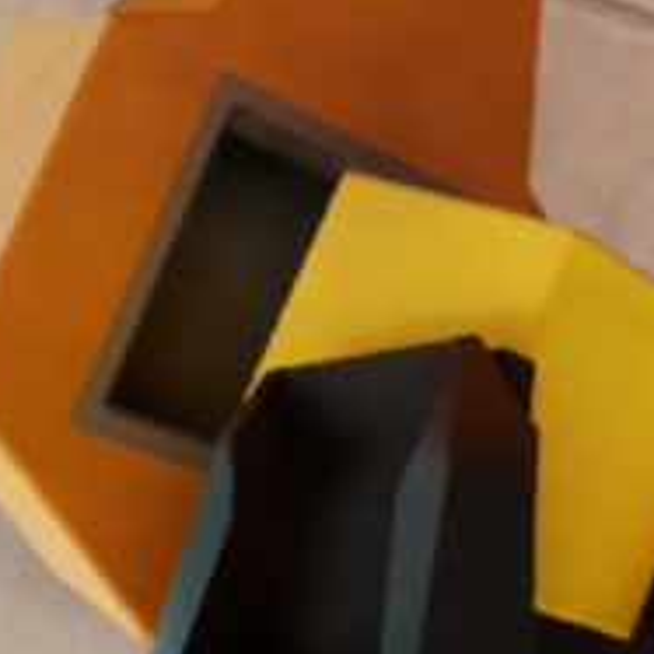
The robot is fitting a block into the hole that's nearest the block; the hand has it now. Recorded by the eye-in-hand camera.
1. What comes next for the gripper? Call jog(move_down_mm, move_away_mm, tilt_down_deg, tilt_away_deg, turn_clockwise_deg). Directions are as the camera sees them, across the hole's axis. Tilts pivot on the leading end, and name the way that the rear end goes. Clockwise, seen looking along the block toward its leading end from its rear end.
jog(-2.8, -0.2, -3, -12, -1)
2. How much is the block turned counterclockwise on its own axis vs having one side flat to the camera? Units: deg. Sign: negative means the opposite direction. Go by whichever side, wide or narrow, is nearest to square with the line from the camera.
-3
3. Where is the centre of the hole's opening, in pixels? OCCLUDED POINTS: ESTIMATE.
[301, 308]
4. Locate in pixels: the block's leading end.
[380, 360]
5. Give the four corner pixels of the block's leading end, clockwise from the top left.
[341, 167], [520, 274], [415, 535], [211, 463]
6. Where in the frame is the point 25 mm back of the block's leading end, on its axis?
[575, 434]
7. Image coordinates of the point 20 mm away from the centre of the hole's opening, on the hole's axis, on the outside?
[404, 336]
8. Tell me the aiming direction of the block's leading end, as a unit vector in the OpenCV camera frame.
[-0.71, -0.13, 0.69]
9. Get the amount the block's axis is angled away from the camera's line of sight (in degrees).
46 degrees
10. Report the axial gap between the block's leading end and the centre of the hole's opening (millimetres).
17 mm
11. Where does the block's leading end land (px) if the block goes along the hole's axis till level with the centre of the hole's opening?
[295, 334]
